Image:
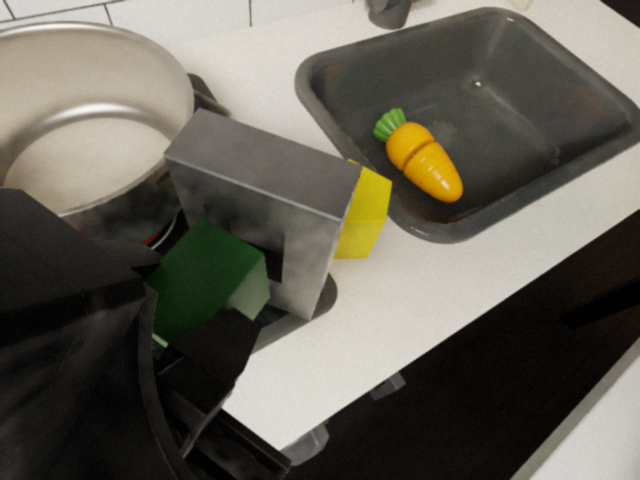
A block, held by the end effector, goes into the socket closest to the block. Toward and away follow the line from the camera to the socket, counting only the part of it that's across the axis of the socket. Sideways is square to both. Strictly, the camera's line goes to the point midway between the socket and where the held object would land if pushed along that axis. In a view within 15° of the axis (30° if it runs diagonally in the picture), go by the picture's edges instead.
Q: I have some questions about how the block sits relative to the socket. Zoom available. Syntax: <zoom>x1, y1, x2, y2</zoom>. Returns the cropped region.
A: <zoom>140, 150, 350, 360</zoom>
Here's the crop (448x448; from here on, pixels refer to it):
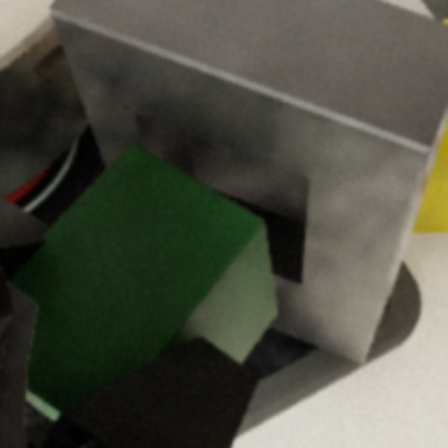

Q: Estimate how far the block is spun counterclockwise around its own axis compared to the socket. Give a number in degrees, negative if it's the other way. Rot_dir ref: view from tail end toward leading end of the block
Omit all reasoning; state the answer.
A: 3

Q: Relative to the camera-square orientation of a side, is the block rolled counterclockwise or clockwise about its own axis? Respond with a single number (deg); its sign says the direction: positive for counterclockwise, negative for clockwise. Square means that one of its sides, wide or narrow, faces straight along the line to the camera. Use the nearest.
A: 22

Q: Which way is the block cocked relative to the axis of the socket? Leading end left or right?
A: right

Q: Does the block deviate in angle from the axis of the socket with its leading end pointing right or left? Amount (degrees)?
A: 11° right

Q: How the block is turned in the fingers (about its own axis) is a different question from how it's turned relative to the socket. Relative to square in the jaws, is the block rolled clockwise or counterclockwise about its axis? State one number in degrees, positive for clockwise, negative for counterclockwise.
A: -7

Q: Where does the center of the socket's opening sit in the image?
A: (228, 209)

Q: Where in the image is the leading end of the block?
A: (212, 234)

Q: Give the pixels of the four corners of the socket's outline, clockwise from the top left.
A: (134, 112), (309, 178), (301, 285), (166, 232)

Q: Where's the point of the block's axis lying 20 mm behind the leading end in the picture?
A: (137, 327)

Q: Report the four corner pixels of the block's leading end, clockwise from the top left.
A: (131, 139), (265, 218), (279, 312), (172, 247)

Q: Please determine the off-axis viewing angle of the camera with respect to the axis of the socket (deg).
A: 66

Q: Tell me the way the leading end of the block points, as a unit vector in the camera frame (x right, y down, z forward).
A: [0.52, -0.73, 0.45]

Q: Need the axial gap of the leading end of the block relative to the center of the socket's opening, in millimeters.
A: 5

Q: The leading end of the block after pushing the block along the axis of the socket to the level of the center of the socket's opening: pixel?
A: (226, 209)
